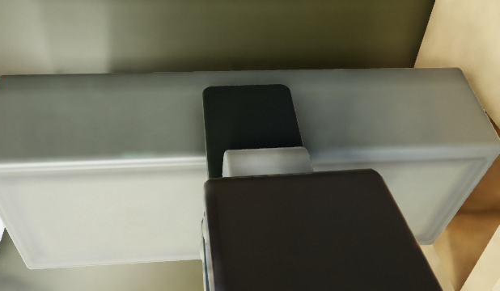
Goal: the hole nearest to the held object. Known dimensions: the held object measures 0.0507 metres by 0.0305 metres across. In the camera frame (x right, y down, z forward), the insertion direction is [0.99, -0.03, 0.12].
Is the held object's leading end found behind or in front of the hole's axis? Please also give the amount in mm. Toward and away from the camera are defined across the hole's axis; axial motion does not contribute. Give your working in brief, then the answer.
Leading end at (447, 161), hole at (463, 196)
Gap along the axis ≈ 1.7 mm
Pushed straight in, it lands at (452, 161)
Its miss has a component of 7.9 px away from the viewer
Scale that way ≈ 1.81 px/mm
Offset = 7.9 / 1.81 = 4.4 mm
So: behind, 4.4 mm
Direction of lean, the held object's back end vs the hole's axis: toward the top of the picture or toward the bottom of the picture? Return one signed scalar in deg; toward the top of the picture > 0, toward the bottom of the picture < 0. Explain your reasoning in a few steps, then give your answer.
Leading end at (447, 161)
50 mm back along its center line: (285, 167)
If it were straight, that would be at (285, 167)
The difference has a component of 0.3 px toward the bottom of the picture
At about 3.44 px/mm, that's 0.3 / 3.44 = 0.1 mm
Its back end leans asin(0.1 / 50) = 0° that way
So: 0
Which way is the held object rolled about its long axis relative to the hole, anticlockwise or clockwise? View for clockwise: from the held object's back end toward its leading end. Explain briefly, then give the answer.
Across its leading end, its midline runs from (430, 124) to (466, 203)
Matched to the hole, that would run from (428, 129) to (469, 198)
So it's rolled about 9° clockwise
So: clockwise
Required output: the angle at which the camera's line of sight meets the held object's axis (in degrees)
61°
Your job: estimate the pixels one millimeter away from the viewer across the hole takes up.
1.9
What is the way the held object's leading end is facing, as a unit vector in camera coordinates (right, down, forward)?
[0.99, -0.03, 0.12]
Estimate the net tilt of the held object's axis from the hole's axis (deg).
0°
